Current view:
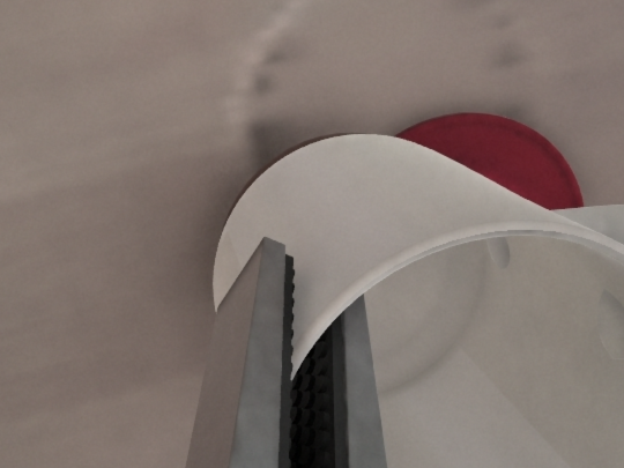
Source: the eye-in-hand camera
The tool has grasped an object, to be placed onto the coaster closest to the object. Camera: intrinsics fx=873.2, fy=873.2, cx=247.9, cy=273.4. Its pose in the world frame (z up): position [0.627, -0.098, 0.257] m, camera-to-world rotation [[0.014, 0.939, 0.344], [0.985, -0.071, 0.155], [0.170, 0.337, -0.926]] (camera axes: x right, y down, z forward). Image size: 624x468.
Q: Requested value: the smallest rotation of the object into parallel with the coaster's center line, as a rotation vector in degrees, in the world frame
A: [-1, 0, 0]
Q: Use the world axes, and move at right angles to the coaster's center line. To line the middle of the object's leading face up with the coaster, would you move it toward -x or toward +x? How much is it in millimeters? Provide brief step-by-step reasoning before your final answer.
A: Move to the right ≈ 42.9 mm, along [0.01, 1.00, 0.00]
Move toward the bottom of the picture ≈ 4.5 mm, along [1.00, -0.01, 0.00]
x: 42.9 × 0.01 + 4.5 × 1.0 = 4.9 mm
Answer: 4.9 mm +x
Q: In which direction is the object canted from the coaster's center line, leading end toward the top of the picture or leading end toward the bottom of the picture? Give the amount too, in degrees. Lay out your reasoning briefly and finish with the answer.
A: Leading end at (341, 256)
50 mm back along its center line: (393, 320)
If it were straight, that would be at (395, 321)
The difference has a component of 0.7 px toward the top of the picture
At about 3.73 px/mm, that's 0.7 / 3.73 = 0.2 mm
Its back end leans asin(0.2 / 50) = 0° that way
Answer: 0 deg
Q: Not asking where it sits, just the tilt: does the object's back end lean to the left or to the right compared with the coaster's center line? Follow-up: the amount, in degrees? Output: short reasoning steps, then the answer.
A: Leading end at (341, 256)
50 mm back along its center line: (393, 320)
If it were straight, that would be at (395, 321)
The difference has a component of 2.0 px to the left
At about 3.88 px/mm, that's 2.0 / 3.88 = 0.5 mm
Its back end leans asin(0.5 / 50) = 1° that way, so its leading end points to the right
Answer: 1 deg left
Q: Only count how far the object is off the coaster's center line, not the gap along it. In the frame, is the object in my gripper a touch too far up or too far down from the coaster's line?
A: up
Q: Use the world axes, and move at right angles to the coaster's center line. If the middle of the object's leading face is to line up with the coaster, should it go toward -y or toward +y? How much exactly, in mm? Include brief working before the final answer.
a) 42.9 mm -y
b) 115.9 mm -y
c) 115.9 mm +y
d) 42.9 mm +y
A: Move to the right ≈ 42.9 mm, along [0.01, 1.00, 0.00]
Move toward the bottom of the picture ≈ 4.5 mm, along [1.00, -0.01, 0.00]
y: 42.9 × 1.0 + 4.5 × -0.01 = 42.9 mm
Answer: d
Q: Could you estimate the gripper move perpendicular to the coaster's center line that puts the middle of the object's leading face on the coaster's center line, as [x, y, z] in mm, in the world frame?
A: [5.1, 42.9, 0.0]
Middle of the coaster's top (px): (459, 250)
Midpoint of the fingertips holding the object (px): (287, 304)
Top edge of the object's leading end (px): (346, 131)
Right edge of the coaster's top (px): (586, 243)
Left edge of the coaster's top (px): (325, 258)
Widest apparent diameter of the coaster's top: 277 px
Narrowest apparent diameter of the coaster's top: 239 px
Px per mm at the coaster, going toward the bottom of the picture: 2.9
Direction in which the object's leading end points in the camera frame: [-0.16, -0.33, 0.93]
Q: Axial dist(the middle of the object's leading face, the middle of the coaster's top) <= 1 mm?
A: No
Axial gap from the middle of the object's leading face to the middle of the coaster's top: 12.3 mm
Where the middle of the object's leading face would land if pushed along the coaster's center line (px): (330, 244)
